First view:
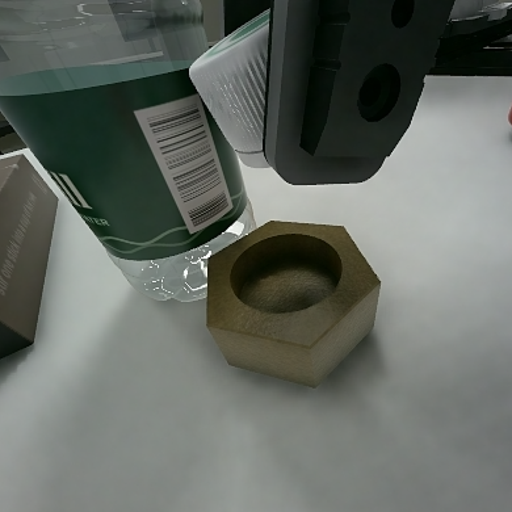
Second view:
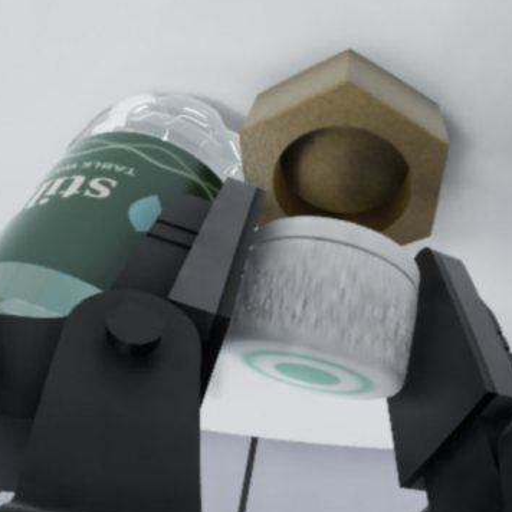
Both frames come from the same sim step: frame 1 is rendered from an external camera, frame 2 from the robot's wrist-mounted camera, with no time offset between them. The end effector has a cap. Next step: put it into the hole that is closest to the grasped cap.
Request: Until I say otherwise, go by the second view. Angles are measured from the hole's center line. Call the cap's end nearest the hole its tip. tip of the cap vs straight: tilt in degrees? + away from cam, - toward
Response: -16.7°

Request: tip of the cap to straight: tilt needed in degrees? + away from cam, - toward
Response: +16.7°

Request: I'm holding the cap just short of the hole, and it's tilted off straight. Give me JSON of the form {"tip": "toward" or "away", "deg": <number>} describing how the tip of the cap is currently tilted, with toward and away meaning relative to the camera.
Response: {"tip": "toward", "deg": 16.7}

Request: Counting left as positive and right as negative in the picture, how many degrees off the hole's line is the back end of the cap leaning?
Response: 6.6°

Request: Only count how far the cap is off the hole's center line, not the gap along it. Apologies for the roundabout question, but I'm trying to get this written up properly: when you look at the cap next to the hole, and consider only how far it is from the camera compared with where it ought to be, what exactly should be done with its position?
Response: Move it farther from the camera

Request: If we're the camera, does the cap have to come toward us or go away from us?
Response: away from us
